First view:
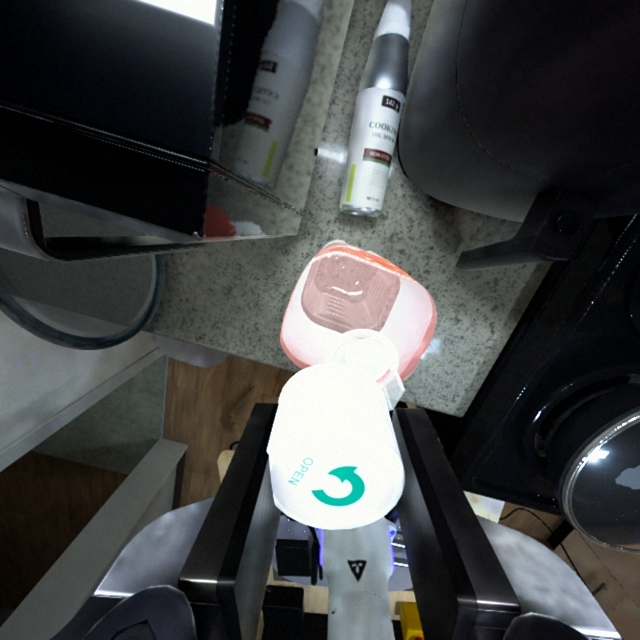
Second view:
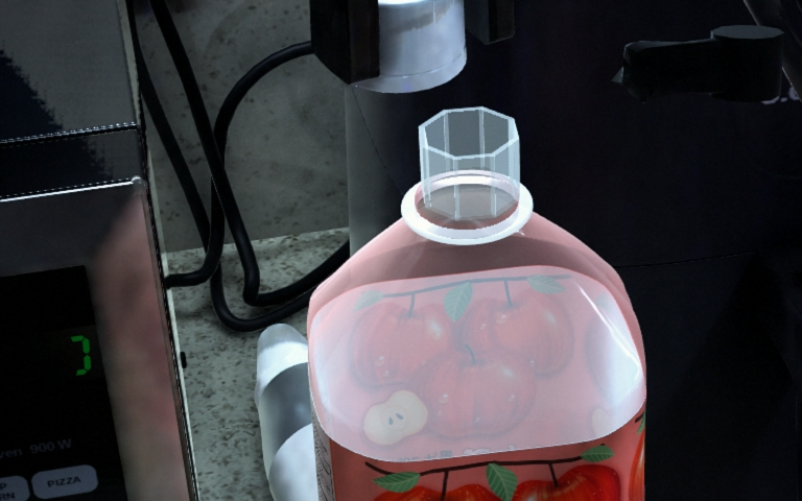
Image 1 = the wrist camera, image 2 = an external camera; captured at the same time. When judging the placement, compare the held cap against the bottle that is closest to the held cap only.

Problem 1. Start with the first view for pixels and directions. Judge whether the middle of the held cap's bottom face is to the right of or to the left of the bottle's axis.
left

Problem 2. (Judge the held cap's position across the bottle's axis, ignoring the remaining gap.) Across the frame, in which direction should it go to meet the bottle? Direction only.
right

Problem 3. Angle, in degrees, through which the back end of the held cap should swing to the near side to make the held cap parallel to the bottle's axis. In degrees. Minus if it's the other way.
0

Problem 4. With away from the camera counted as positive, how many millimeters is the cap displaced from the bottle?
-8.5 mm
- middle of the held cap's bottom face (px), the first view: (332, 409)
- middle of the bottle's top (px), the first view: (370, 389)
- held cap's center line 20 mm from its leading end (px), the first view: (330, 471)
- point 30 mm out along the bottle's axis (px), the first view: (384, 457)
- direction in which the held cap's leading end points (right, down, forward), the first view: [0.06, -0.33, 0.94]
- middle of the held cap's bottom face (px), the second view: (401, 61)
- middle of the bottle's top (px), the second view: (469, 132)
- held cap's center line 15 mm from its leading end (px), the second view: (398, 4)
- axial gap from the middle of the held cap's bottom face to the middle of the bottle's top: 2.04 cm
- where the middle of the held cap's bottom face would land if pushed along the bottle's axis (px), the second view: (405, 135)
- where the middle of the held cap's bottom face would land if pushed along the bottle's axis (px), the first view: (333, 372)
